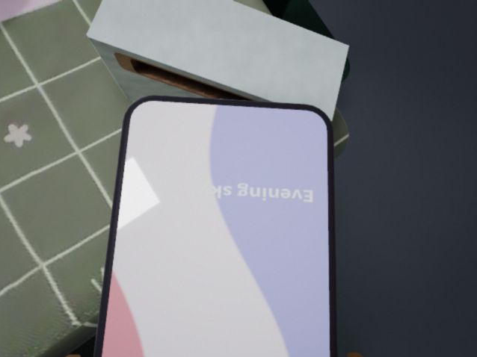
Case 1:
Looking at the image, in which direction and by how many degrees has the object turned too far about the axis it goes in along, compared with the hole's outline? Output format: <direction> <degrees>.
counterclockwise 6

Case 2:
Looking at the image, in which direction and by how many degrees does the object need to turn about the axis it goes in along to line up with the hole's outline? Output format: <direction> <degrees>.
clockwise 6

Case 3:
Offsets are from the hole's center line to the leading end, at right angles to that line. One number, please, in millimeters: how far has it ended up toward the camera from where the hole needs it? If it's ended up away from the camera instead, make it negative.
+28.8 mm

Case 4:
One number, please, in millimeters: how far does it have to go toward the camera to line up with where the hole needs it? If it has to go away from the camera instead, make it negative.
-28.8 mm

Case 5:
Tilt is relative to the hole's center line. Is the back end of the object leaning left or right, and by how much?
Right, 14°

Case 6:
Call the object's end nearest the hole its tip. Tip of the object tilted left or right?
Left

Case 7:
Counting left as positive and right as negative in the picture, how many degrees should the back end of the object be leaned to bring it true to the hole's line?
14°

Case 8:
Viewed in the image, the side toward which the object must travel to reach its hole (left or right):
Left
